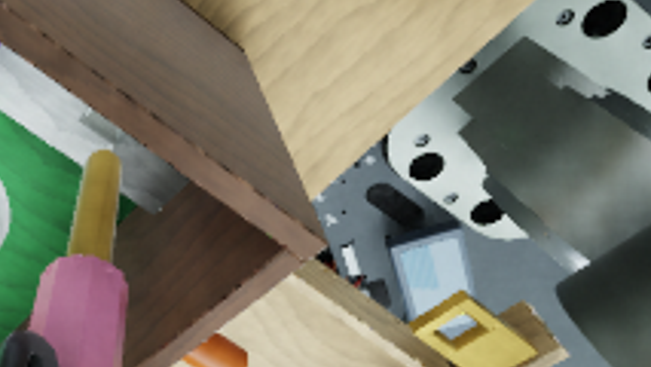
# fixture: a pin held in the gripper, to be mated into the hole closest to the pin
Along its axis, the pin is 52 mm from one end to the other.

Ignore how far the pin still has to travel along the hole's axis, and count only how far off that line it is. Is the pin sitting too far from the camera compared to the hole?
Yes
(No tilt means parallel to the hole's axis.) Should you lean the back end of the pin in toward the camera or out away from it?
toward
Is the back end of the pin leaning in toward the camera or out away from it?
away
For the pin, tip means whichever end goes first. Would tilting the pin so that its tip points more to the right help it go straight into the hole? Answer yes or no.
no
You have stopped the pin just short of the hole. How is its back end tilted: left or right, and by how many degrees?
Left, 2°
